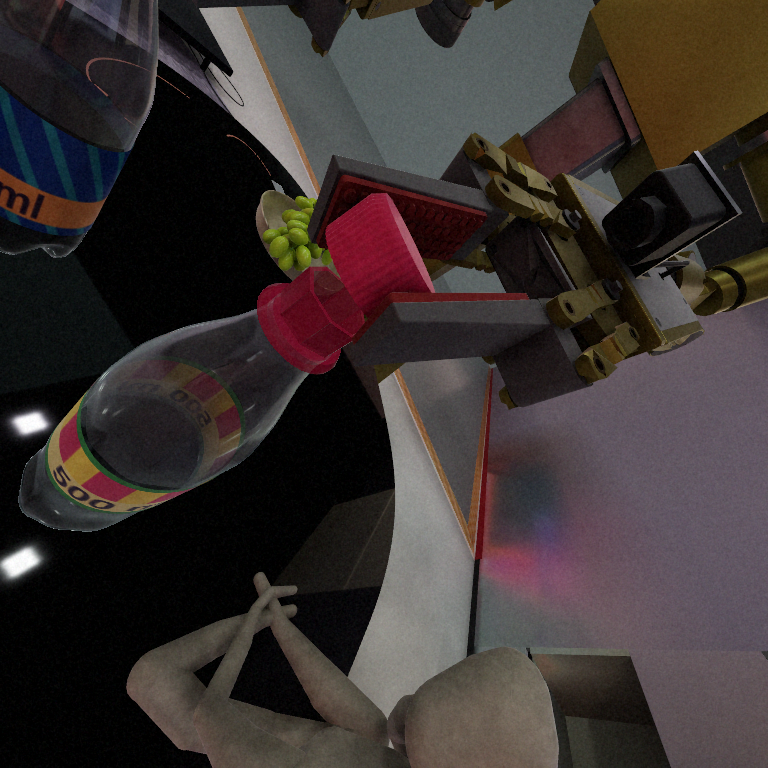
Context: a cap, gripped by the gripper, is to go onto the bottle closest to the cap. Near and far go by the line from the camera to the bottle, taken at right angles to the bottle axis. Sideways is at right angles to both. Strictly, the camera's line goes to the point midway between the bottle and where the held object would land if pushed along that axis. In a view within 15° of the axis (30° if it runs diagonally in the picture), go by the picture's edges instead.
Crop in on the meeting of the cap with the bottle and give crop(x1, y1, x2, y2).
crop(250, 220, 460, 430)
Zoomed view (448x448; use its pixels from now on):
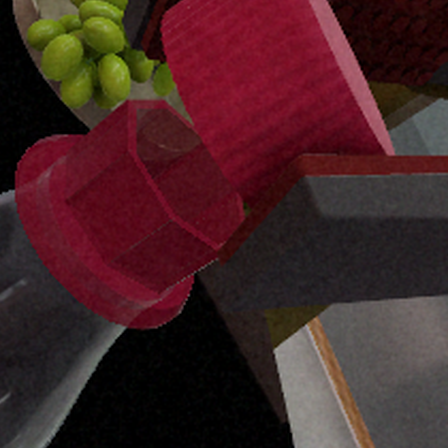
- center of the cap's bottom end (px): x=237, y=126
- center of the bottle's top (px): x=192, y=174
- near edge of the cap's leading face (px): x=206, y=148
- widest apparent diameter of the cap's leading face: 253 px
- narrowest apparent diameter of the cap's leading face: 64 px

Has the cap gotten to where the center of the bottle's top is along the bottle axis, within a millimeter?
no
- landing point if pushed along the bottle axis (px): x=180, y=168

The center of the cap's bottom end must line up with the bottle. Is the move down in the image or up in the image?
down

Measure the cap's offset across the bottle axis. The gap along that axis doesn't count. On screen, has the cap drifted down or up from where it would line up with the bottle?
Up

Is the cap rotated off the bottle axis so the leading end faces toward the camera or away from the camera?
toward

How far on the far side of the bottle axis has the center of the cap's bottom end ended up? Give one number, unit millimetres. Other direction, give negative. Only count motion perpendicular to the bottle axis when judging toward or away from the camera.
-2

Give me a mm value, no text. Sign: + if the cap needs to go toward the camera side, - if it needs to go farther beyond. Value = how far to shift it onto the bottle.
-2
